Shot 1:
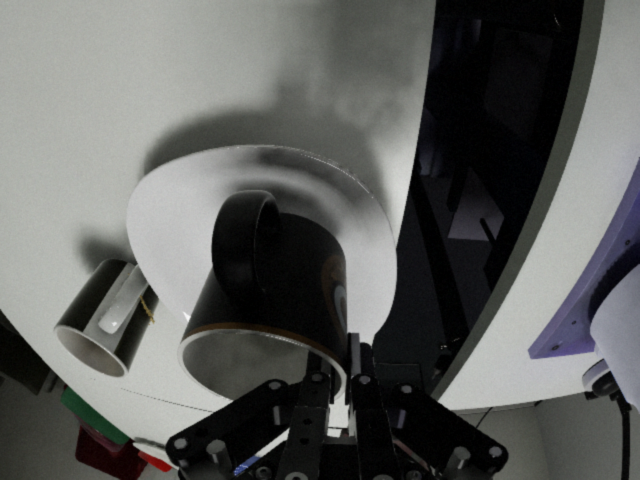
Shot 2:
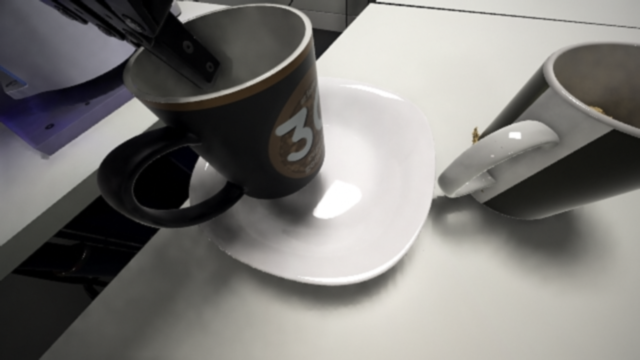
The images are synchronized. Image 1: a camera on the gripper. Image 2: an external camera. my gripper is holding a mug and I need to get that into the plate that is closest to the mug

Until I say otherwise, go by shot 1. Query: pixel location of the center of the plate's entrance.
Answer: (252, 281)

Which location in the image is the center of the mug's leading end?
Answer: (283, 263)

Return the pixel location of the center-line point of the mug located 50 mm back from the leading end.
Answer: (271, 320)

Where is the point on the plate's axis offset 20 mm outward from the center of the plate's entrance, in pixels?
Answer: (246, 301)

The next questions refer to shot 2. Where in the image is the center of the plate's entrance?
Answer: (316, 147)

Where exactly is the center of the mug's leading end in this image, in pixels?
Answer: (276, 155)

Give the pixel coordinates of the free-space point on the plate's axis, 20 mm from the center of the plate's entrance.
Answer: (313, 131)

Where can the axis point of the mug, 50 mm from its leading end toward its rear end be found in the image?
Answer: (253, 108)

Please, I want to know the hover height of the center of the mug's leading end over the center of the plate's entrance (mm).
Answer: 4.1 mm

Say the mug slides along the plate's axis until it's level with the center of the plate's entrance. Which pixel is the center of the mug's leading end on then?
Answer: (277, 158)

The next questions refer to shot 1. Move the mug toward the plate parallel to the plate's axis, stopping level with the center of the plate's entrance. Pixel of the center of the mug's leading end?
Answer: (284, 259)
